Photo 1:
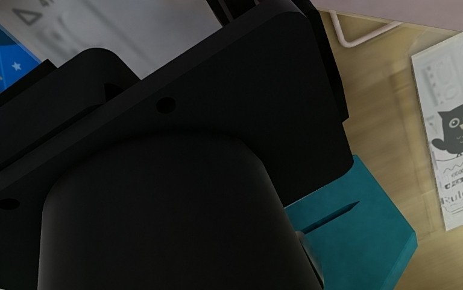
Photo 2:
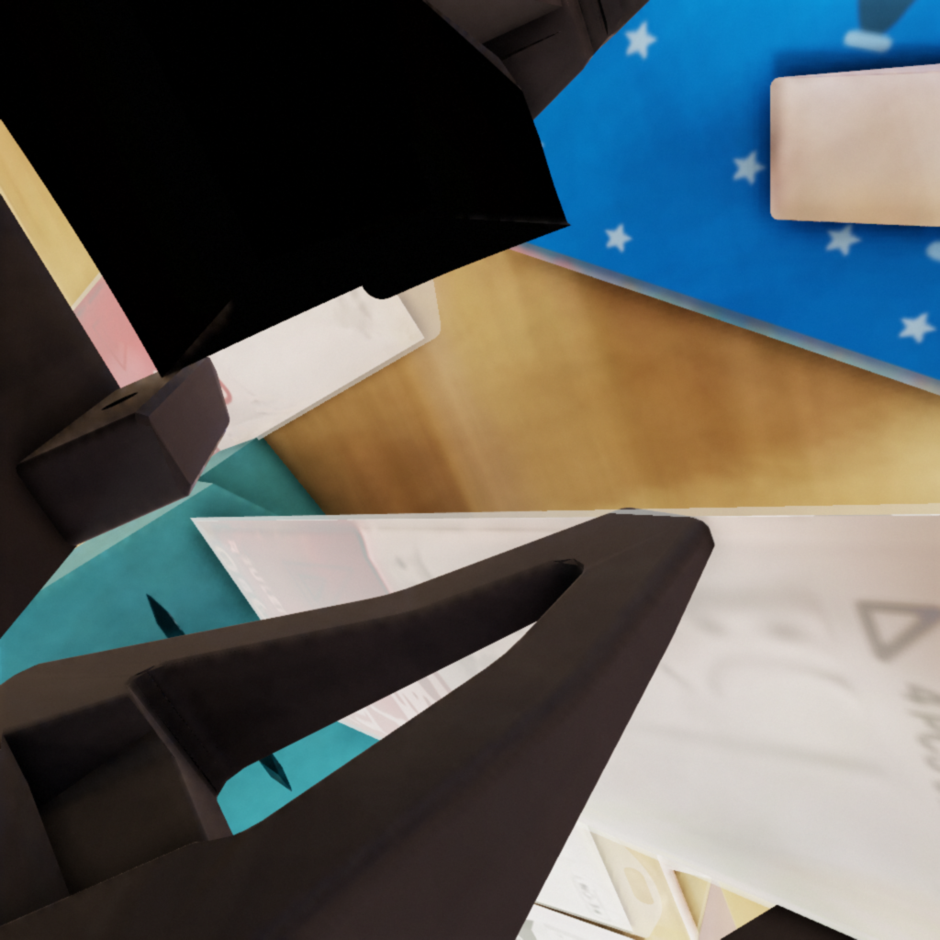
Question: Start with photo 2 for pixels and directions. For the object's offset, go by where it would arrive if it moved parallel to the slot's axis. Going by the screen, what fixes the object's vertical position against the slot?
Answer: Bring it lower

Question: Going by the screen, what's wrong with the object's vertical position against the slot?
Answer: It's high

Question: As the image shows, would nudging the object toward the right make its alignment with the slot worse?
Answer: Yes

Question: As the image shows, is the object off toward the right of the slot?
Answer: Yes

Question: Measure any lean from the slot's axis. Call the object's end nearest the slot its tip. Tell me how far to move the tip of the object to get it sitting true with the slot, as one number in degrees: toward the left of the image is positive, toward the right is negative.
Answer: -7°

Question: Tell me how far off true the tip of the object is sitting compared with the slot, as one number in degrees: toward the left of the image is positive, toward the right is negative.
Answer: 7°

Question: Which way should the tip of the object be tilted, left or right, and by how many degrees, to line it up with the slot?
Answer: Right, 7 degrees

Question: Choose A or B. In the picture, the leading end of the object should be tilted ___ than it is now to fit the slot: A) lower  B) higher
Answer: B
